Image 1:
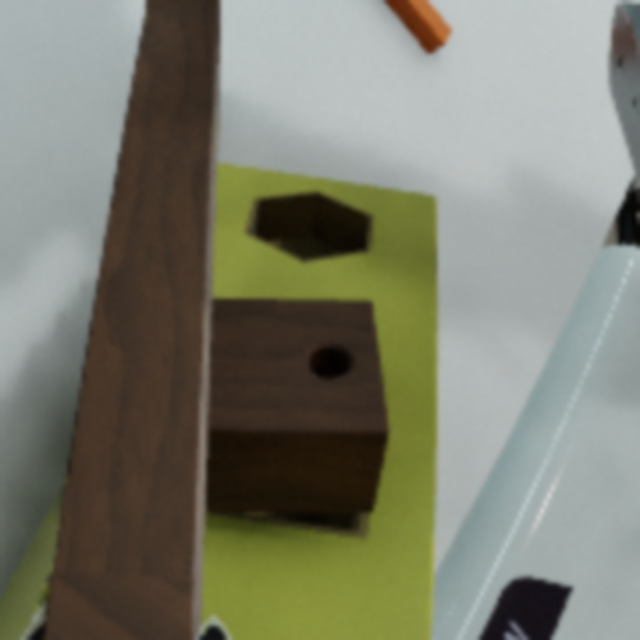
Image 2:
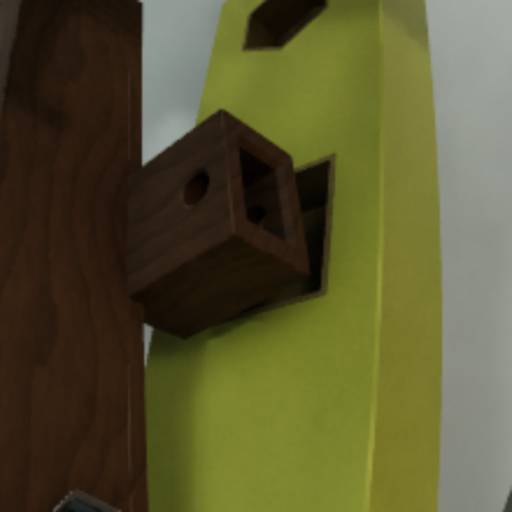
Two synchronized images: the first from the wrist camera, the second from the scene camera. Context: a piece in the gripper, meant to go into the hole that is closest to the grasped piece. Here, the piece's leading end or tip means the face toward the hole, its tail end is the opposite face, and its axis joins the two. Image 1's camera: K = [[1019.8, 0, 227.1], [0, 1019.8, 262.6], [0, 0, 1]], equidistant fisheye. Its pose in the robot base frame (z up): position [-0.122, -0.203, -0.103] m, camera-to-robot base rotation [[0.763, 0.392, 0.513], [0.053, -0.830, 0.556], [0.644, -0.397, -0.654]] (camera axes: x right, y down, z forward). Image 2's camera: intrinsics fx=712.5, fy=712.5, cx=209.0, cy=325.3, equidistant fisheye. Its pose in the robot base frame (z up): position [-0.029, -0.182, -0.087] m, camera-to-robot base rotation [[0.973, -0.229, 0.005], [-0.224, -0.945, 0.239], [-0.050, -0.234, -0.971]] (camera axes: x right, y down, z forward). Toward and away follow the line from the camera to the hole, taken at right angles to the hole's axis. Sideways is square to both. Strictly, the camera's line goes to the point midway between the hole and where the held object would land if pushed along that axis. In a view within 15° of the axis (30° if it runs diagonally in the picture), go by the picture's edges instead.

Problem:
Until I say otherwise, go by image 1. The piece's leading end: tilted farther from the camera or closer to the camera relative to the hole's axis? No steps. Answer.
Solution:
Farther

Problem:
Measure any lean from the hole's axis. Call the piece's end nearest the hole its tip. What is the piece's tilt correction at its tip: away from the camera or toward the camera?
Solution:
The tip needs 7.3° toward the camera.

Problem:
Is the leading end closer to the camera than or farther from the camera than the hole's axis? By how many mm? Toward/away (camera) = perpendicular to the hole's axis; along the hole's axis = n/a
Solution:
Closer, 4.6 mm

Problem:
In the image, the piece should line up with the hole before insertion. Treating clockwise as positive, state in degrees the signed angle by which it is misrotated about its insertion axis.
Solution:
-9.3°

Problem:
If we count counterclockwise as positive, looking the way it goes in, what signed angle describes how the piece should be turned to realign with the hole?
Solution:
-9.3°

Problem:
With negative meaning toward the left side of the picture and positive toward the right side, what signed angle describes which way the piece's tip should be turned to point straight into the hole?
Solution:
-2.6°
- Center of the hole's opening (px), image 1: [264, 449]
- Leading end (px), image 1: [270, 444]
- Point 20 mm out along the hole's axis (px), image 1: [276, 359]
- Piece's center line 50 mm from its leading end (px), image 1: [285, 200]
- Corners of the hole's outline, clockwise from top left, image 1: [182, 377], [370, 407], [358, 532], [144, 495]
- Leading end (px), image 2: [238, 248]
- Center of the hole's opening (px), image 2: [255, 244]
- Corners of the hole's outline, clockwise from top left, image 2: [204, 209], [330, 159], [320, 290], [182, 328]
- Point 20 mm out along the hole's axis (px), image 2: [189, 193]
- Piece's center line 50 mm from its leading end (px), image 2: [22, 137]
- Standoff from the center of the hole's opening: 5.8 mm
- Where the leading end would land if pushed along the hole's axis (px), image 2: [256, 262]
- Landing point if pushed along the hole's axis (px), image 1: [267, 469]

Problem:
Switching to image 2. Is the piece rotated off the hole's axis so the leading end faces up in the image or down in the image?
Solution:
Up

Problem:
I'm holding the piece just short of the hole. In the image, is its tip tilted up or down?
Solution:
Up
